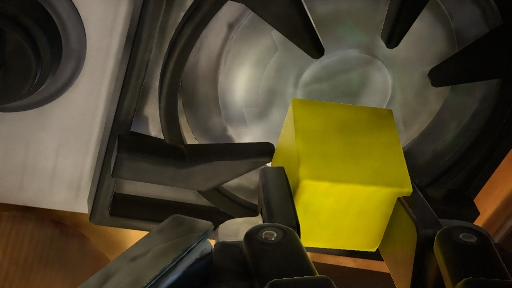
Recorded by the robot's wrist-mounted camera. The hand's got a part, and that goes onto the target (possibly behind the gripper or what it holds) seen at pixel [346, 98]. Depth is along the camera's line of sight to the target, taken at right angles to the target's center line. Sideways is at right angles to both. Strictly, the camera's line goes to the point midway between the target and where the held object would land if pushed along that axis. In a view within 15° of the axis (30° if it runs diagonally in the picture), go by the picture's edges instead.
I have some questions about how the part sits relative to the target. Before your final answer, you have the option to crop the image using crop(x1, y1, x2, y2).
crop(170, 38, 420, 288)
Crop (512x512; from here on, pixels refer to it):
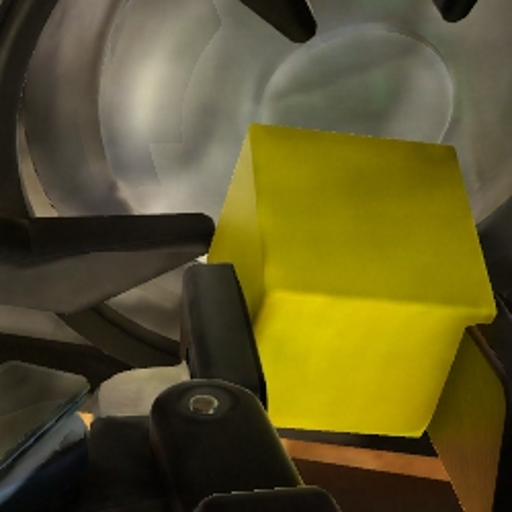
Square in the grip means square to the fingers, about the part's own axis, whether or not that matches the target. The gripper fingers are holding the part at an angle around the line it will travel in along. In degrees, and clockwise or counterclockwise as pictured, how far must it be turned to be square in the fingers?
7.4 degrees, counterclockwise
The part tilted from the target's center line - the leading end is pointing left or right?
Right
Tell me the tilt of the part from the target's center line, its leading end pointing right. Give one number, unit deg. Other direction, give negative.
10.1
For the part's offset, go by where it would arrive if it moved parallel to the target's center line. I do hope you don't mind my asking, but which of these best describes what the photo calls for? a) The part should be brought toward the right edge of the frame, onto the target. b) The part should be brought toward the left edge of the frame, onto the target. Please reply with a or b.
a
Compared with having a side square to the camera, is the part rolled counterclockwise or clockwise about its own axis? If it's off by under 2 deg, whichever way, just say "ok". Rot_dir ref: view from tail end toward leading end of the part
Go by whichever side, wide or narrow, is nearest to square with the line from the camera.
Clockwise
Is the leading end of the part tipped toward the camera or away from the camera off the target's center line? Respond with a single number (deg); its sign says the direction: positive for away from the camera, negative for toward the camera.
-6.1
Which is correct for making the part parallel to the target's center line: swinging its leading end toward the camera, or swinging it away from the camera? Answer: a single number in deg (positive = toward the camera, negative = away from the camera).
-6.1
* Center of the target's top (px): (360, 123)
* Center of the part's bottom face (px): (324, 203)
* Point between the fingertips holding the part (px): (329, 319)
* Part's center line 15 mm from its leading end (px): (337, 285)
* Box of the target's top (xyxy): [267, 40, 453, 198]
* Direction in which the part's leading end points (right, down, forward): [-0.03, -0.75, 0.66]
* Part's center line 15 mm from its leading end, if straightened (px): (352, 271)
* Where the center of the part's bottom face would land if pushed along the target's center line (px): (299, 139)
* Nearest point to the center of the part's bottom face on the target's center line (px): (390, 186)
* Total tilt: 11.8 deg
